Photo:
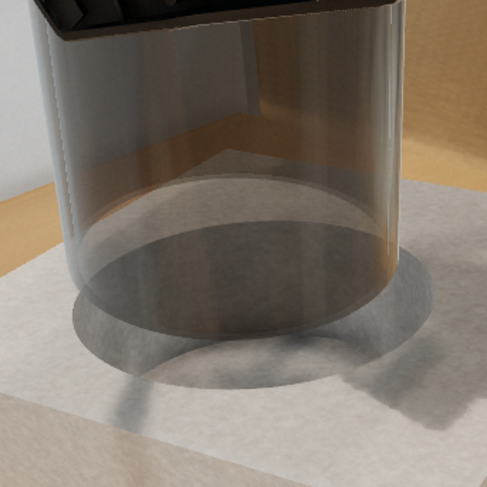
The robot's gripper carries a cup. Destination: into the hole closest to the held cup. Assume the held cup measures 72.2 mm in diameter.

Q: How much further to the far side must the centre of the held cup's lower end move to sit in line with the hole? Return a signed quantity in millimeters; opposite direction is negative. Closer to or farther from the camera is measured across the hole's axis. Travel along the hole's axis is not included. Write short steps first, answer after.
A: Bottom at (236, 247), hole at (256, 293)
Gap along the axis ≈ 4.3 mm
Pushed straight in, it lands at (238, 265)
Its miss has a component of 29.4 px to the far side
Scale that way ≈ 2.04 px/mm
Offset = 29.4 / 2.04 = 14.4 mm
Answer: -14.4
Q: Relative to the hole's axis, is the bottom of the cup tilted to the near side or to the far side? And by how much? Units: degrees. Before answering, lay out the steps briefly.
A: Bottom at (236, 247)
30 mm back along its center line: (228, 115)
If it were straight, that would be at (220, 110)
The difference has a component of 4.3 px to the near side
At about 1.55 px/mm, that's 4.3 / 1.55 = 2.8 mm
Its top leans asin(2.8 / 30) = 5° that way, so its bottom points to the far side
Answer: Far side, 5°
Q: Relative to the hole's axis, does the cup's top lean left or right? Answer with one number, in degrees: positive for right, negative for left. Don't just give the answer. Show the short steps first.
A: Bottom at (236, 247)
30 mm back along its center line: (228, 115)
If it were straight, that would be at (220, 110)
The difference has a component of 7.2 px right
At about 4.97 px/mm, that's 7.2 / 4.97 = 1.4 mm
Its top leans asin(1.4 / 30) = 3° that way, so its bottom points left
Answer: +3
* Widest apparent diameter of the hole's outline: 364 px
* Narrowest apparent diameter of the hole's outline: 166 px
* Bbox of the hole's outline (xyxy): [71, 220, 434, 389]
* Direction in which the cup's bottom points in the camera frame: [-0.05, 0.75, 0.66]
